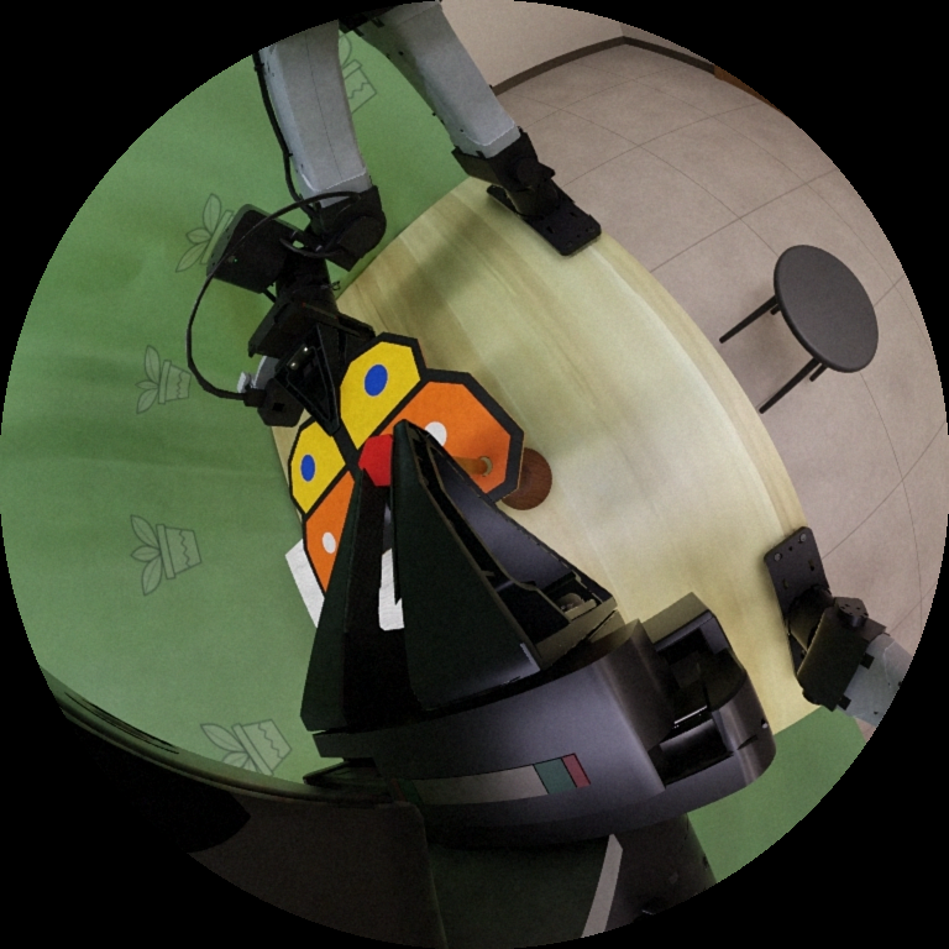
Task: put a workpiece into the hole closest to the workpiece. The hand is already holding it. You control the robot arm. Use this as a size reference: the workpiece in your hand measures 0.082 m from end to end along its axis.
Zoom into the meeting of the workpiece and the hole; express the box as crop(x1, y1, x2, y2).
crop(410, 370, 540, 500)
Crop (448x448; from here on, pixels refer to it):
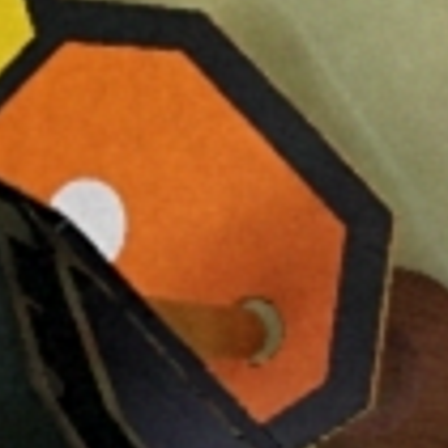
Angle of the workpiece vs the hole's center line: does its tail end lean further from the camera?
No
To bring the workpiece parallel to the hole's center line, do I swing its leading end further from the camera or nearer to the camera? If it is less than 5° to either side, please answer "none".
none
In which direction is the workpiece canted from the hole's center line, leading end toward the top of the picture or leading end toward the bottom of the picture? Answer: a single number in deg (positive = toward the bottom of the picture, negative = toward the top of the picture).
+2
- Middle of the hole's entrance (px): (252, 330)
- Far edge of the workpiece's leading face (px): (221, 334)
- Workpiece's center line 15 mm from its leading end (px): (205, 331)
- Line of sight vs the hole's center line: 25°
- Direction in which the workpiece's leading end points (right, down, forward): [0.39, 0.00, 0.92]
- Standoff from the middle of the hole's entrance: 1 mm
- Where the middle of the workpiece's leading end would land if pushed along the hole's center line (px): (247, 334)
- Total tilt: 4°
